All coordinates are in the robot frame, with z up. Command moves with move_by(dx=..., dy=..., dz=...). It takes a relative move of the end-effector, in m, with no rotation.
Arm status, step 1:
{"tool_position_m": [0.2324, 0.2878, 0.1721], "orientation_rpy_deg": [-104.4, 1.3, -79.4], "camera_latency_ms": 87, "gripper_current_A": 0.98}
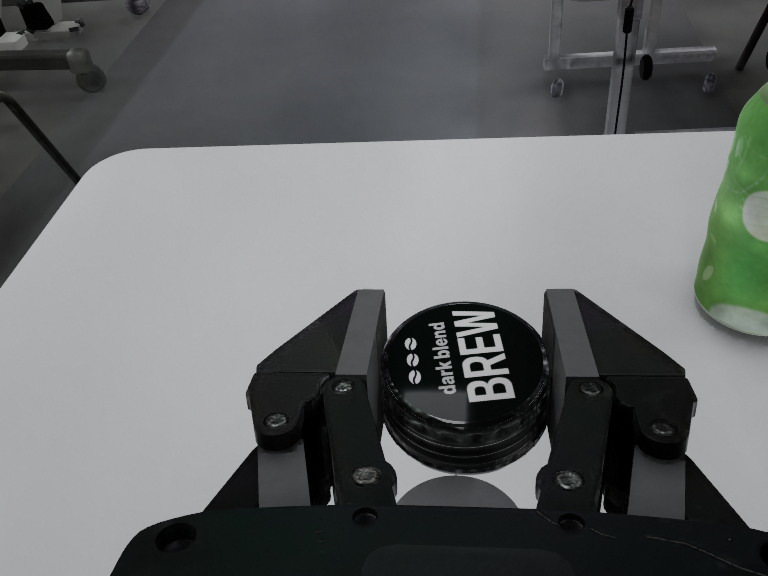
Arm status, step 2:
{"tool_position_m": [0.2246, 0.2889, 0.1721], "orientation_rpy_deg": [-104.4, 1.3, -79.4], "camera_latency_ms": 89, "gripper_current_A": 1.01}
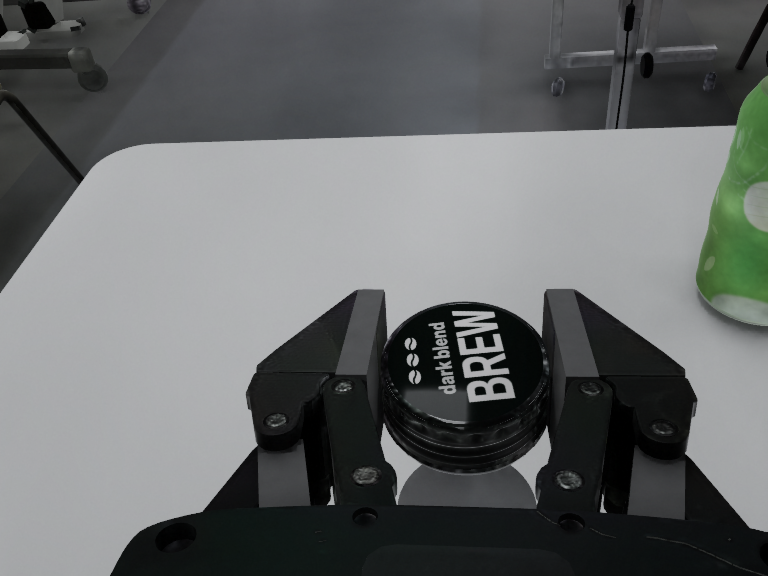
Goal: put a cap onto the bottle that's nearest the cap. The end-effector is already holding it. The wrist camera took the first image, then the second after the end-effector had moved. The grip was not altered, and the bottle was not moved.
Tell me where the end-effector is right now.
[0.2246, 0.2889, 0.1721]
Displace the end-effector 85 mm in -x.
move_by(dx=-0.0850, dy=0.0000, dz=0.0000)
